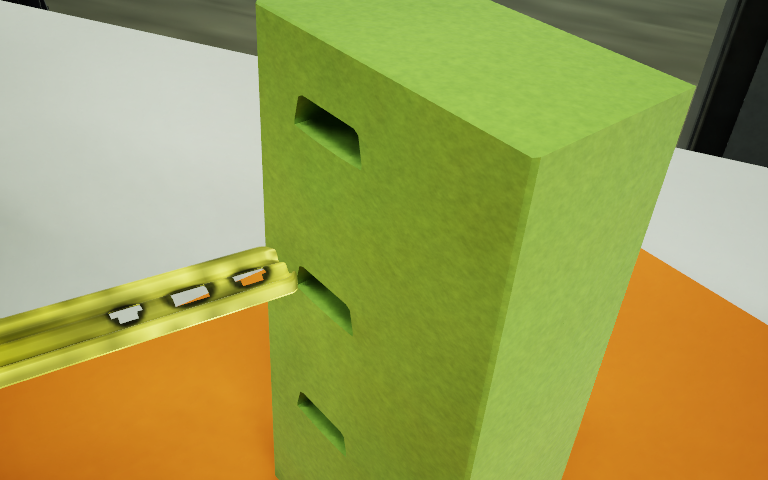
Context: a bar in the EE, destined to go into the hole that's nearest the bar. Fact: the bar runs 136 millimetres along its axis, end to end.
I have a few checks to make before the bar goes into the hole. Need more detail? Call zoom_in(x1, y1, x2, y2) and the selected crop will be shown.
zoom_in(0, 40, 420, 460)
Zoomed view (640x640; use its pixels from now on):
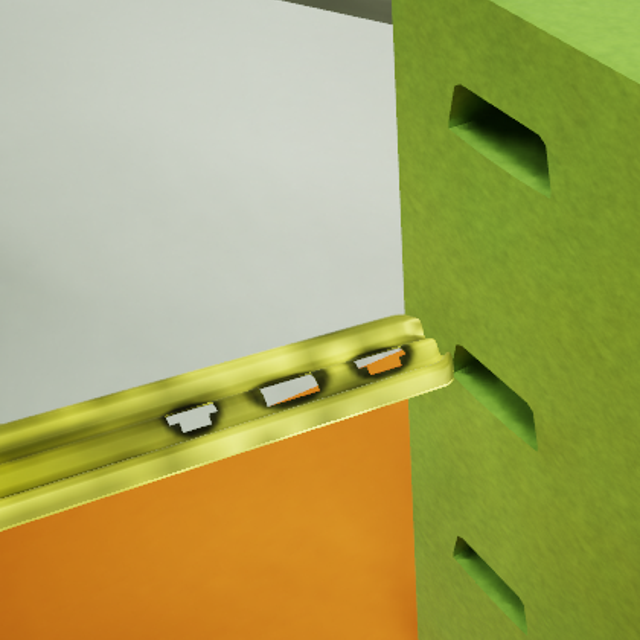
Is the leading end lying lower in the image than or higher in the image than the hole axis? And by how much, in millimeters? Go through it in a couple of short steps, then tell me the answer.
Leading end at (433, 342), hole at (493, 393)
Gap along the axis ≈ 8.7 mm
Pushed straight in, it lands at (493, 315)
Its miss has a component of 70.7 px toward the top of the picture
Scale that way ≈ 8.06 px/mm
Offset = 70.7 / 8.06 = 8.8 mm
Final answer: 8.8 mm higher
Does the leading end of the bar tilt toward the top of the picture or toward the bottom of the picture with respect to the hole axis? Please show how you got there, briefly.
Leading end at (433, 342)
30 mm back along its center line: (176, 419)
If it were straight, that would be at (189, 451)
The difference has a component of 35.0 px toward the top of the picture
At about 9.77 px/mm, that's 35.0 / 9.77 = 3.6 mm
Its back end leans asin(3.6 / 30) = 7° that way, so its leading end points toward the bottom of the picture
Final answer: Down
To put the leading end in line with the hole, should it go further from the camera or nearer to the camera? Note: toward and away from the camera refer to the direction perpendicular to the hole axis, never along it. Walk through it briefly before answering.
Leading end at (433, 342), hole at (493, 393)
Gap along the axis ≈ 8.7 mm
Pushed straight in, it lands at (493, 315)
Its miss has a component of 34.0 px nearer to the camera
Scale that way ≈ 3.79 px/mm
Offset = 34.0 / 3.79 = 9.0 mm
Final answer: Further
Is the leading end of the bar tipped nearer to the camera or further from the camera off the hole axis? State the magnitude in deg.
0°
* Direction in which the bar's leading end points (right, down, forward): [0.80, -0.25, 0.54]
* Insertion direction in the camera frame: [0.76, -0.36, 0.55]
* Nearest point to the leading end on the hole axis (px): (436, 421)
